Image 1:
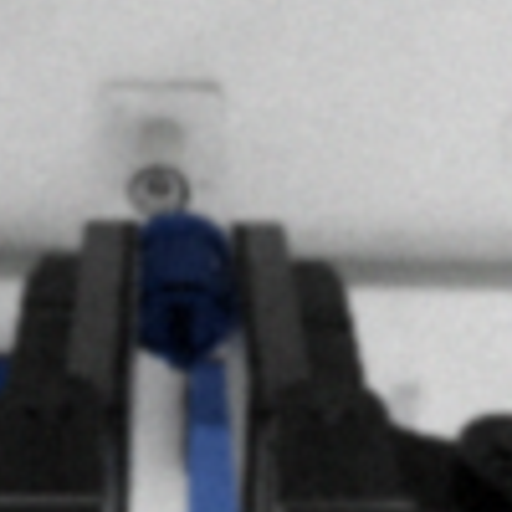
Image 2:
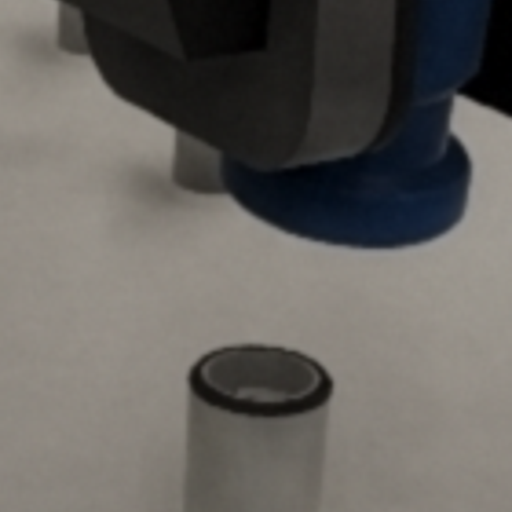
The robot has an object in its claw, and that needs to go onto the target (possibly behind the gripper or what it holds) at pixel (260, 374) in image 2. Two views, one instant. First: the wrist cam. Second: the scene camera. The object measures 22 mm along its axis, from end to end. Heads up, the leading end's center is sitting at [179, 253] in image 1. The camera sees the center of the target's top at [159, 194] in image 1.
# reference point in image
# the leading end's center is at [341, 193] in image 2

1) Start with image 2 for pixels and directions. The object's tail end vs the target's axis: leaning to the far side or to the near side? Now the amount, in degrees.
near side, 4 degrees

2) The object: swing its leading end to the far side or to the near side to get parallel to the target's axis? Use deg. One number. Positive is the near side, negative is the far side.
4

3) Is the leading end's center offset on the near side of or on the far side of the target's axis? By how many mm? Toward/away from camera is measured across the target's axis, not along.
near side, 0.2 mm

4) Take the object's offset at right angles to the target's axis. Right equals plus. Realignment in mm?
-3.9 mm

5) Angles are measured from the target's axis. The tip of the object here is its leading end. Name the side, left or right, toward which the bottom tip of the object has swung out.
left

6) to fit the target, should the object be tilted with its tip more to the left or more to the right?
right

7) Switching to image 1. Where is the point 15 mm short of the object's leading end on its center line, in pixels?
[179, 324]

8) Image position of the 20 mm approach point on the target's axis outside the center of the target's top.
[155, 270]

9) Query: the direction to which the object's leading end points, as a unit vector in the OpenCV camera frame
[0.00, -0.64, 0.77]

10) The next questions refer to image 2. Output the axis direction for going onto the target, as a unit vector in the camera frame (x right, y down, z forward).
[-0.07, 0.99, 0.13]

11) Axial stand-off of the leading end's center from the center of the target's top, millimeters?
11.3 mm

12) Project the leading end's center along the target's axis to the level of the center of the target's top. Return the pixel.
[328, 381]

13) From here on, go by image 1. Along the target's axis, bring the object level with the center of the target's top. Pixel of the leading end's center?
[180, 210]

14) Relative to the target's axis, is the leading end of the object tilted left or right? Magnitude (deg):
left, 1 degree
